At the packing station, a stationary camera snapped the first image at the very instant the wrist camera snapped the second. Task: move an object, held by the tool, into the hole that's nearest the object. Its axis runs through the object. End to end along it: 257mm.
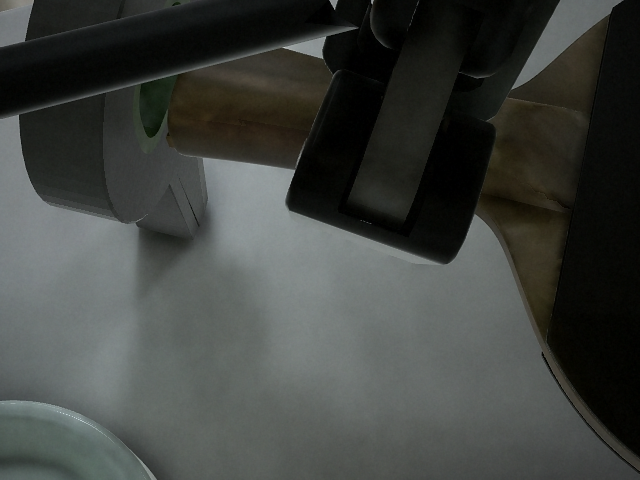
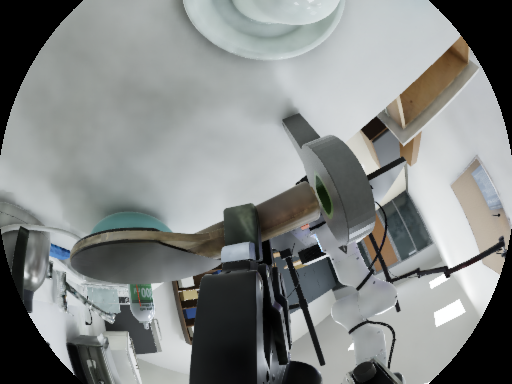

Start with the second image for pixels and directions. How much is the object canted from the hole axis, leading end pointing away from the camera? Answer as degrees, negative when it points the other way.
+1.4
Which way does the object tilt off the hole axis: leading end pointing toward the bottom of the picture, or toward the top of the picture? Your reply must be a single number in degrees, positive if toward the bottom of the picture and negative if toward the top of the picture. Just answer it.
-1.8
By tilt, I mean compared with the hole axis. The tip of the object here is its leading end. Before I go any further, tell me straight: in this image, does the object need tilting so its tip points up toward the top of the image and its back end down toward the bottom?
No
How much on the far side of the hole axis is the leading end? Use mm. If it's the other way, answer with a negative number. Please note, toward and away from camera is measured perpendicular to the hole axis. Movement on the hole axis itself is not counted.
-5.3
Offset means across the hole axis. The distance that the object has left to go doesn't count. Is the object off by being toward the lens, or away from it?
Toward the lens, 5.3 mm.
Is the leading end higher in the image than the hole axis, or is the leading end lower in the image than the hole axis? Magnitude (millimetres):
Higher, 0.1 mm
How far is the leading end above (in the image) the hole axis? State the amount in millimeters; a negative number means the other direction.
+0.1
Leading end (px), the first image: (188, 88)
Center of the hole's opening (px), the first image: (164, 70)
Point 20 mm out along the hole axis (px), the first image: (237, 86)
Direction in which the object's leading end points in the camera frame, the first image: [-0.96, -0.22, 0.16]
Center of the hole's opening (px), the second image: (322, 195)
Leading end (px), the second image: (313, 199)
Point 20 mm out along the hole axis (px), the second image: (299, 206)
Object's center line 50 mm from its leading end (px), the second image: (252, 227)
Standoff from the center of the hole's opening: 8.5 mm
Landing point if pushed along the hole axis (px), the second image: (324, 195)
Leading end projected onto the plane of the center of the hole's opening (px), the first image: (157, 81)
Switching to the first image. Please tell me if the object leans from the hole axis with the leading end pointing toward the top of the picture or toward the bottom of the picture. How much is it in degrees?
Down, 0.6°
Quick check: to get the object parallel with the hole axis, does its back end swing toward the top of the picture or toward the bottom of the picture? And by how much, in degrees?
Down, 0.6°
